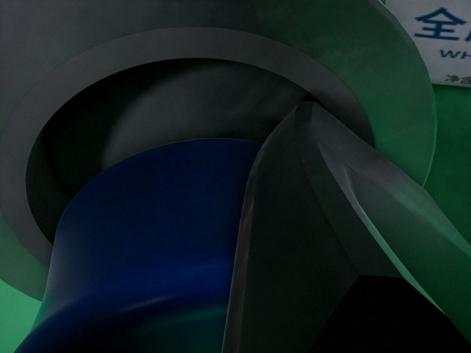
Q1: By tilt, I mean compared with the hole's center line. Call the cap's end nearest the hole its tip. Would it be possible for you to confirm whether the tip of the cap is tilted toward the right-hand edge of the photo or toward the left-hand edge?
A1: It is tilted toward the left-hand edge.

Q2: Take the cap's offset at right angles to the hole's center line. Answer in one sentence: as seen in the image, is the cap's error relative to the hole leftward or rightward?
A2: Its error is rightward.

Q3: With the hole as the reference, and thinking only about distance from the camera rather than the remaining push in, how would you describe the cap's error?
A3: Further from the camera than the target

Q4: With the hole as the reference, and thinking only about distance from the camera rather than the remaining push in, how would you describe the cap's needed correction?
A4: Closer to the camera

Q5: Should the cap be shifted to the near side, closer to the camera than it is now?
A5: Yes
